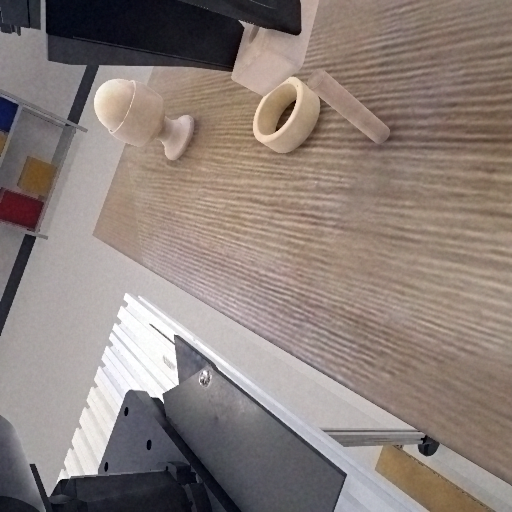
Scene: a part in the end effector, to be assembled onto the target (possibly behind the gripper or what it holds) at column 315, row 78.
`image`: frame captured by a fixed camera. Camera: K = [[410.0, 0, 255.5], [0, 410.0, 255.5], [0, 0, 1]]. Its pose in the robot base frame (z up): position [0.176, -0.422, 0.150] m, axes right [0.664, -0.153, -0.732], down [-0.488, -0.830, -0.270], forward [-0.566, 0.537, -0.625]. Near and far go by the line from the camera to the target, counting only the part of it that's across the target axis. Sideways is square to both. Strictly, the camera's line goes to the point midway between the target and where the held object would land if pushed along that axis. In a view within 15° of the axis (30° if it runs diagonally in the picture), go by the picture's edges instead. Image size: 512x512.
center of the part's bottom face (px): (289, 51)
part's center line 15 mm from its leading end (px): (256, 31)
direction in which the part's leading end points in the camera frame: [0.86, 0.28, 0.42]
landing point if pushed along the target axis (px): (312, 70)
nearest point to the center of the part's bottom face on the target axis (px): (292, 58)
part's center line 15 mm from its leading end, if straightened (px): (261, 27)
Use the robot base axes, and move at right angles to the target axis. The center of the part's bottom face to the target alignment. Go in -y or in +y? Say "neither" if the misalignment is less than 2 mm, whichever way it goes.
-y
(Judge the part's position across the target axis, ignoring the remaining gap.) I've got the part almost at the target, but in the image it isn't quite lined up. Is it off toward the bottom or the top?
top
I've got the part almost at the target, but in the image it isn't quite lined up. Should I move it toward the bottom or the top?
bottom
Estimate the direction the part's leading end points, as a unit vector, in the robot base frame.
[0.20, -0.14, -0.97]
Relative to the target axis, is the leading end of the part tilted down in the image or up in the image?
up
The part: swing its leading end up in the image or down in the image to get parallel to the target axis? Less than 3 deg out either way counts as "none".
down
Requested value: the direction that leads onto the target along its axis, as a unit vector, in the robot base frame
[0.00, 0.00, -1.00]
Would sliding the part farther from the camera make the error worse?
Yes
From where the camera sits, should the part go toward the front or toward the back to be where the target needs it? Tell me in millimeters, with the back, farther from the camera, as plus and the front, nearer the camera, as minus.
-5.0 mm
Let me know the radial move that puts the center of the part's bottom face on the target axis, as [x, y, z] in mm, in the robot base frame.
[-0.1, -5.2, 0.0]
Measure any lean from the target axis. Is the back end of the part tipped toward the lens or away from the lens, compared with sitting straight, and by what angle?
Away from the lens, 11°
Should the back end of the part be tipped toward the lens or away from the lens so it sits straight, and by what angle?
Toward the lens, 11°
